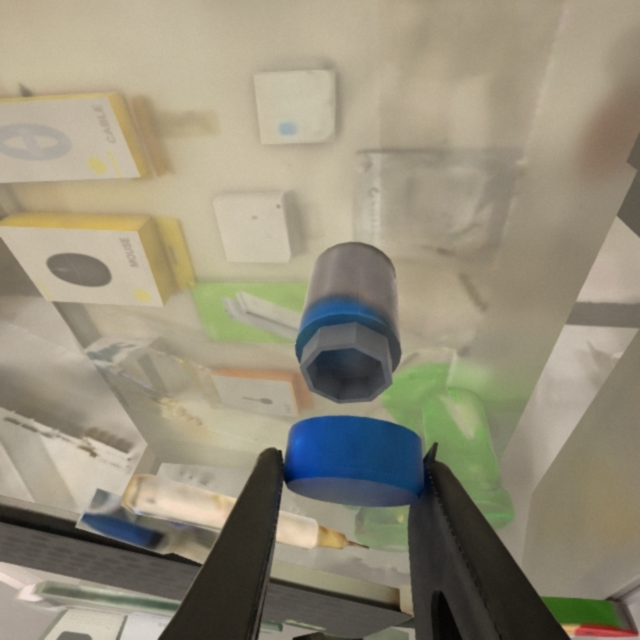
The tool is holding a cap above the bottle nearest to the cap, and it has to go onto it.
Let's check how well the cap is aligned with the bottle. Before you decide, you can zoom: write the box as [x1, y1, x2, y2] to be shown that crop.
[240, 280, 500, 540]
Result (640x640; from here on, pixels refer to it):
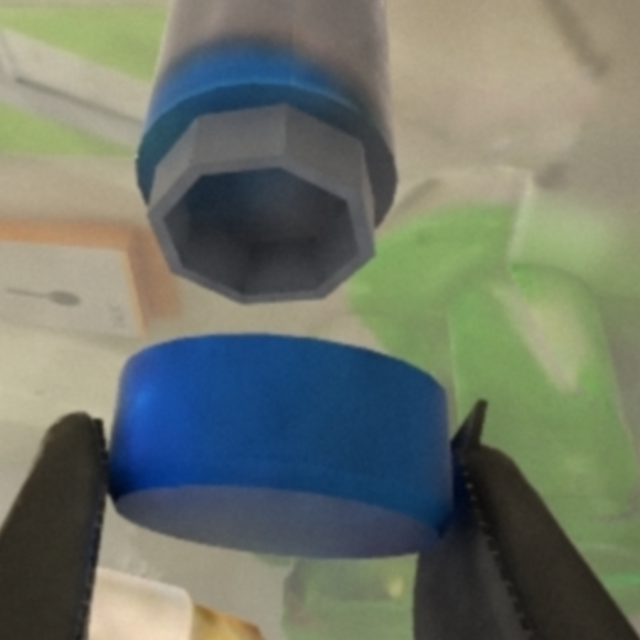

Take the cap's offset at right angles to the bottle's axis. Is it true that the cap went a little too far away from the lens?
Yes

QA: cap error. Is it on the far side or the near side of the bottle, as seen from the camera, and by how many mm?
Far side, 2.4 mm

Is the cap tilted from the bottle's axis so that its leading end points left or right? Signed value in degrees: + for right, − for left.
0.1

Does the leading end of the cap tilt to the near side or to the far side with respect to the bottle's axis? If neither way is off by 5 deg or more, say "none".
Near side

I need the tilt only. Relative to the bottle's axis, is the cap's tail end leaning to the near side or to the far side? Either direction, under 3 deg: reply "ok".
Far side

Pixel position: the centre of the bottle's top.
x=260, y=236

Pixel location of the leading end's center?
x=280, y=394

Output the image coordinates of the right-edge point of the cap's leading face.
x=446, y=409

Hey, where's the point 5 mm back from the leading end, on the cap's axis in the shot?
x=277, y=458

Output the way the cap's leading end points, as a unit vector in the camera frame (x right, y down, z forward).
[0.10, -0.82, 0.57]

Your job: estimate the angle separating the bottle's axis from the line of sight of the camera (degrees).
49.7

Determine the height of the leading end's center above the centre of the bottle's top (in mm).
14.2

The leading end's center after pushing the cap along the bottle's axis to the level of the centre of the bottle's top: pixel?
x=287, y=255

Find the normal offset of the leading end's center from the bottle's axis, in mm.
3.5
